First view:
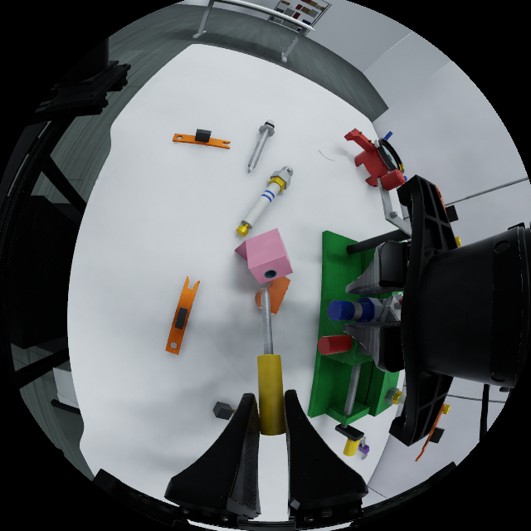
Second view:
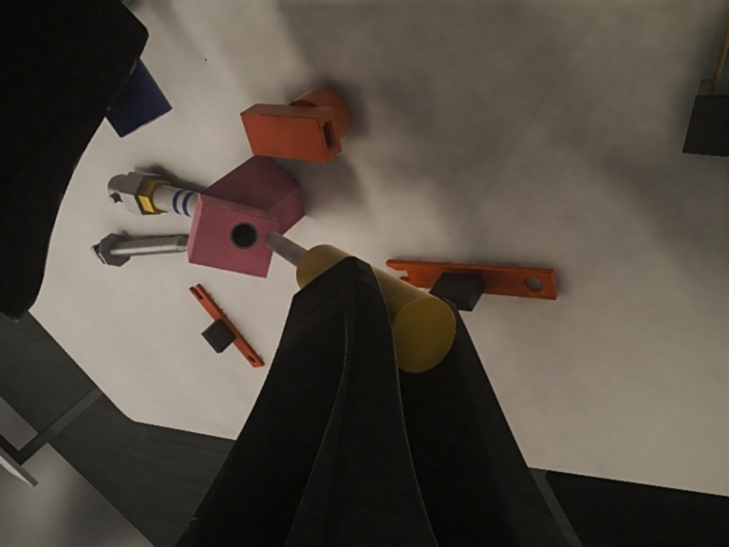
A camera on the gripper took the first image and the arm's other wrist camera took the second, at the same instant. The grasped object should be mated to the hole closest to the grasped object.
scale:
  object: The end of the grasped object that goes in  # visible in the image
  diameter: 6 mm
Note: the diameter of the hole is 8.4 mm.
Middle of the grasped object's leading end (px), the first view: (265, 288)
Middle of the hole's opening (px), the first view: (270, 274)
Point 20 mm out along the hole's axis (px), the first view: (275, 295)
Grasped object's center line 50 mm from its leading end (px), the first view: (268, 355)
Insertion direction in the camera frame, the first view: [-0.14, -0.73, 0.66]
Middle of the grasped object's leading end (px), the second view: (268, 237)
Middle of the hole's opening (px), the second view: (244, 235)
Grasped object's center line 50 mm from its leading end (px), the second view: (321, 270)
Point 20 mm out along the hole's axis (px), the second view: (251, 246)
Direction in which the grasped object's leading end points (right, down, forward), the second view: [-0.44, -0.24, 0.86]
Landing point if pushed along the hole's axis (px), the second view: (264, 232)
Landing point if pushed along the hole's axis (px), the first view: (263, 279)

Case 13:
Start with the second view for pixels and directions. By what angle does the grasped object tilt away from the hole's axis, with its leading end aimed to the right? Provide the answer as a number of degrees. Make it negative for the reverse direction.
-7

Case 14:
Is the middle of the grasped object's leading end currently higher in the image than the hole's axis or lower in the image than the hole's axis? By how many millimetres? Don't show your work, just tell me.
Higher, 1 mm

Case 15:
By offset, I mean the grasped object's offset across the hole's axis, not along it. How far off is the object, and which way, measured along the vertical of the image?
1 mm toward the top

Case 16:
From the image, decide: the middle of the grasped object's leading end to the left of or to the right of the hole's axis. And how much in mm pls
Right, 7 mm
